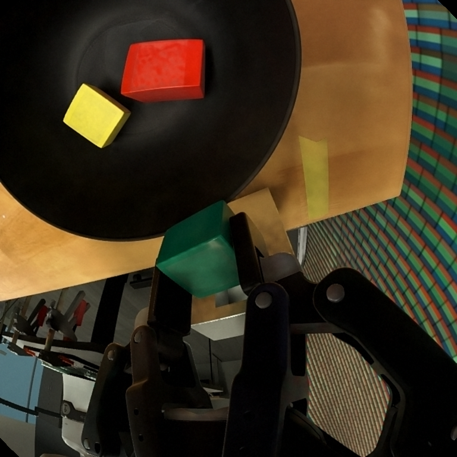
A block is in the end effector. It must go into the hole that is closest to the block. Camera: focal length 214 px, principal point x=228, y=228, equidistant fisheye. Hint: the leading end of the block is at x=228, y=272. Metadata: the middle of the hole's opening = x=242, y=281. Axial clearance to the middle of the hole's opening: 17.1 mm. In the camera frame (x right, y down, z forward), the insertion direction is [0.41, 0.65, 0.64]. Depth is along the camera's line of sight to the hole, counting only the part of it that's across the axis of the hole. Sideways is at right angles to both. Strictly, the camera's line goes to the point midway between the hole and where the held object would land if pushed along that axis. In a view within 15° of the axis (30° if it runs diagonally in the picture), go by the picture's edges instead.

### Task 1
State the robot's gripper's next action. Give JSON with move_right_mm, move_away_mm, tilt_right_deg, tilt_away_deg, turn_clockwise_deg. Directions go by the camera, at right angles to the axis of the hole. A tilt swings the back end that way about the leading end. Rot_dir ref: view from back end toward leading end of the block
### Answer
{"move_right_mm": 3.0, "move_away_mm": 2.4, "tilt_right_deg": 3, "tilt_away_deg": -6, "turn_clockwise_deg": 0}
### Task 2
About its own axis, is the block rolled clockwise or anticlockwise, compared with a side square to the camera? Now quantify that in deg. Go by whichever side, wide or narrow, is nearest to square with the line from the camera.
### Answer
clockwise, 30.2°
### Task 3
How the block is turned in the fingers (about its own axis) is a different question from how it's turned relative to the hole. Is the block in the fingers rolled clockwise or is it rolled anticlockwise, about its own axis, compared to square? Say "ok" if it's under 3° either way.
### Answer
ok
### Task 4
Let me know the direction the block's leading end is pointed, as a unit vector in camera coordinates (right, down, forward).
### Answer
[0.50, 0.66, 0.56]
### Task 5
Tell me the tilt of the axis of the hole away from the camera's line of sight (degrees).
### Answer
36.6°
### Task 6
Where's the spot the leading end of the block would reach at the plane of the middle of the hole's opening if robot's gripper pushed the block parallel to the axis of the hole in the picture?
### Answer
x=240, y=287
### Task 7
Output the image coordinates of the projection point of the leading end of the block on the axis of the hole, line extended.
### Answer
x=230, y=266
